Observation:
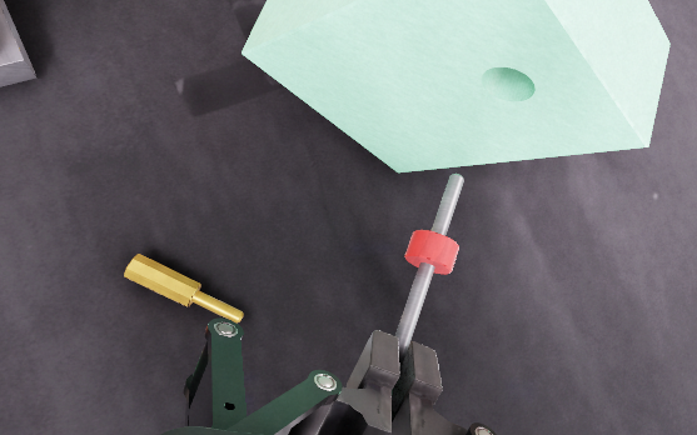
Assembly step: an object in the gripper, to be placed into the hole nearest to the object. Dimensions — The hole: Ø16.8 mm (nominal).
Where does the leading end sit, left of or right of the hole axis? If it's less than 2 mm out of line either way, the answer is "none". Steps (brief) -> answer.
Leading end at [457, 175], hole at [507, 85]
Gap along the axis ≈ 31.8 mm
Pushed straight in, it lands at [486, 87]
Its miss has a component of 19.7 px left
Scale that way ≈ 3.22 px/mm
Offset = 19.7 / 3.22 = 6.1 mm
So: Left
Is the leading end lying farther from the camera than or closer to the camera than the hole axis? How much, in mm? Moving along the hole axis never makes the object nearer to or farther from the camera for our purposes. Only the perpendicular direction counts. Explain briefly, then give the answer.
Leading end at [457, 175], hole at [507, 85]
Gap along the axis ≈ 31.8 mm
Pushed straight in, it lands at [486, 87]
Its miss has a component of 8.7 px farther from the camera
Scale that way ≈ 1.88 px/mm
Offset = 8.7 / 1.88 = 4.6 mm
So: Farther, 4.6 mm
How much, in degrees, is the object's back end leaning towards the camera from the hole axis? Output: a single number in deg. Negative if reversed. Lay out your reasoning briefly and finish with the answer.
If it were straight, the object would be seen about 66° from end-on
It's seen about 66° from end-on
Its back end leans 66 - 66 = 0°
So: 0
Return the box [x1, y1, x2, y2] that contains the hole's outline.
[481, 67, 535, 101]
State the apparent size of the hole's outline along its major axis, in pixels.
55 px
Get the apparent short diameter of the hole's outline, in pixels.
33 px
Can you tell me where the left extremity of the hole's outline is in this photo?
[481, 77]
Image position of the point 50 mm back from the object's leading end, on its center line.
[403, 336]
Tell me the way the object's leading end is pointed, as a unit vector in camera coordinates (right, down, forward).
[0.32, -0.91, 0.28]
